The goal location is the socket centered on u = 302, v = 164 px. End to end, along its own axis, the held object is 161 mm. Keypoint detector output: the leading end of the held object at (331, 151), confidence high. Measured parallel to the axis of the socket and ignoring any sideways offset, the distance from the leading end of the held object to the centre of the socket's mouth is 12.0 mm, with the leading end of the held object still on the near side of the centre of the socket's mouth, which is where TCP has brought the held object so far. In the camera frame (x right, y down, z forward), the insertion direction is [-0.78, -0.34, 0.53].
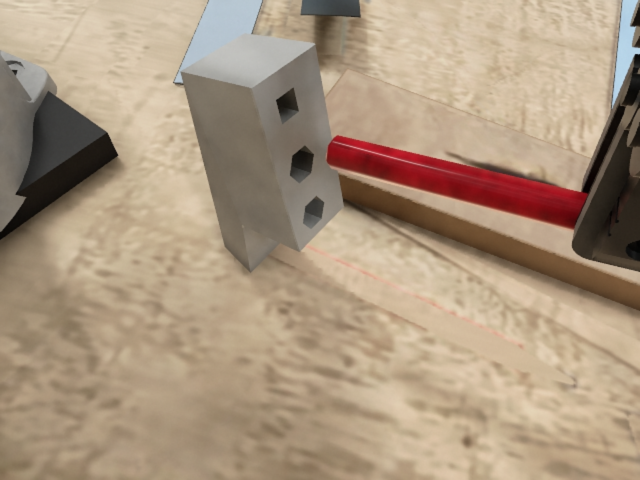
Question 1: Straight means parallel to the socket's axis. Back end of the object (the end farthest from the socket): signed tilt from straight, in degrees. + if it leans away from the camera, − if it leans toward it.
14°
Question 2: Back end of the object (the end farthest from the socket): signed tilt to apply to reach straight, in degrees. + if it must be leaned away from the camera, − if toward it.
-14°
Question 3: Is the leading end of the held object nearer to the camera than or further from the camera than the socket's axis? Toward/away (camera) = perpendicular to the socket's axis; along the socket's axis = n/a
Nearer
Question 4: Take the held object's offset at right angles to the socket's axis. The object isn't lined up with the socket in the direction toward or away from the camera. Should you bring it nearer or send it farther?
Farther
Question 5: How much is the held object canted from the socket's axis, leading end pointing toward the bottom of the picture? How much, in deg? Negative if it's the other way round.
3
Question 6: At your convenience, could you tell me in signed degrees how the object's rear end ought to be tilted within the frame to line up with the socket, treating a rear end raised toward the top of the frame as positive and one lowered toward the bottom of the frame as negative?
-3°
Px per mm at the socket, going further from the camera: 2.0
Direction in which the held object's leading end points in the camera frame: [-0.90, -0.29, 0.33]
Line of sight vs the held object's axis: 69°
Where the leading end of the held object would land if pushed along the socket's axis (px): (299, 142)
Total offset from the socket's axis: 7.7 mm
